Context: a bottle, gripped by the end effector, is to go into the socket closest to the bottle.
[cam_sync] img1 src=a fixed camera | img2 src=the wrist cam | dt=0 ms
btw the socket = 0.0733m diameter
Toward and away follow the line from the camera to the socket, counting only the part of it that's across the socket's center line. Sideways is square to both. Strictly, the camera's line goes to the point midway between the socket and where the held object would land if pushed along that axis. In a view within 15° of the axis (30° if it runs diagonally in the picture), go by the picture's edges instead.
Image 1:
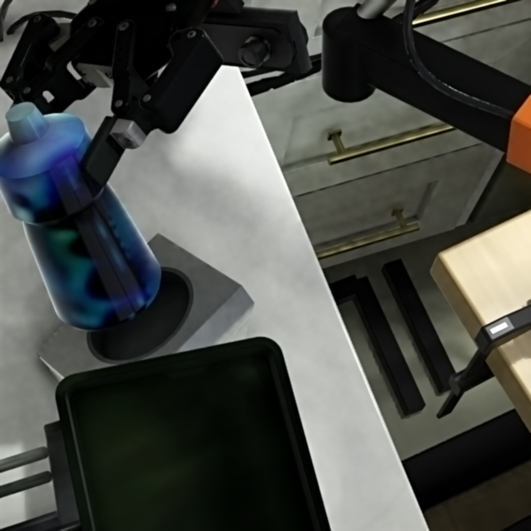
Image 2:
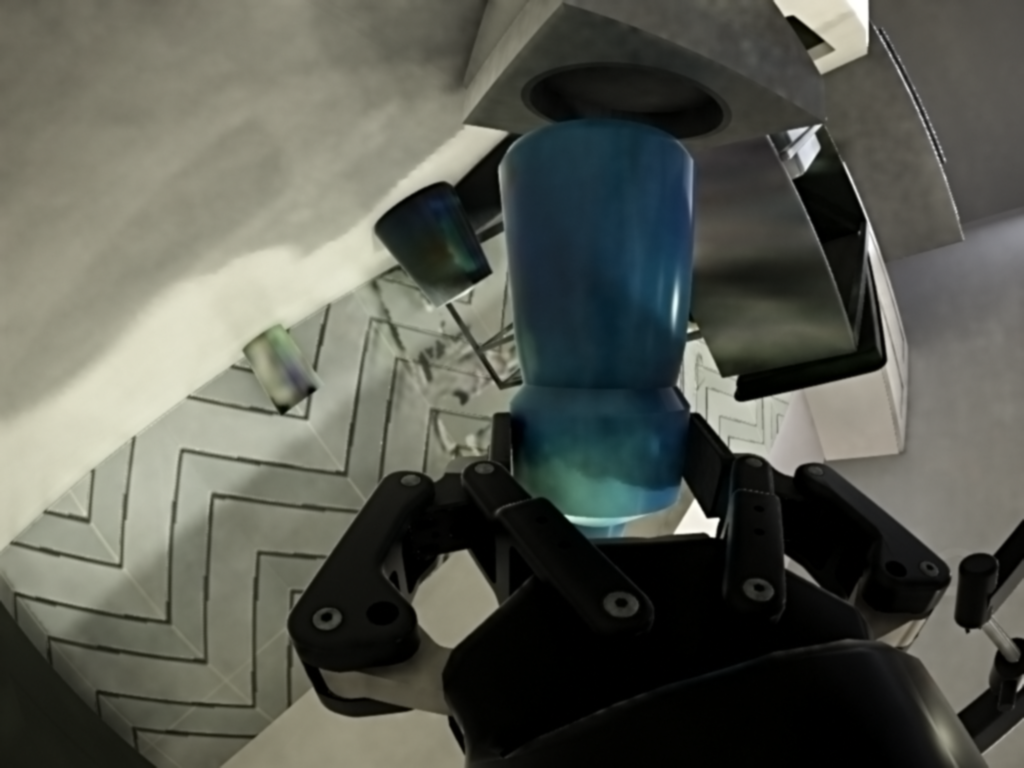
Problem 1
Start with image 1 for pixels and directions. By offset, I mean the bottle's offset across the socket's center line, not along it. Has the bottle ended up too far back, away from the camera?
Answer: Yes

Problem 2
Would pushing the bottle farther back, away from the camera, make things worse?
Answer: Yes
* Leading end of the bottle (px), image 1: [110, 294]
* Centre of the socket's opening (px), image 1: [139, 314]
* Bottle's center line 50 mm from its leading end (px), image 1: [82, 236]
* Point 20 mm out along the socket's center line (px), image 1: [123, 295]
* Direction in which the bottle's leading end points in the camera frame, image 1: [0.28, 0.73, 0.63]
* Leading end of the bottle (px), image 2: [597, 159]
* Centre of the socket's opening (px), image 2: [626, 109]
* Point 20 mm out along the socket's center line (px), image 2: [622, 157]
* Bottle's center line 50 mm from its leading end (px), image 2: [600, 290]
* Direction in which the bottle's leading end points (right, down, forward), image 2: [0.00, -1.00, -0.07]
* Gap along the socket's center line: 22 mm
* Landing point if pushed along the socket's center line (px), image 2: [601, 106]
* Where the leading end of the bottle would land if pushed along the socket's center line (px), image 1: [128, 314]

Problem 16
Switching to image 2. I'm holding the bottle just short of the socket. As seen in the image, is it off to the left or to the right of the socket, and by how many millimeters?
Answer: To the left, 9 mm
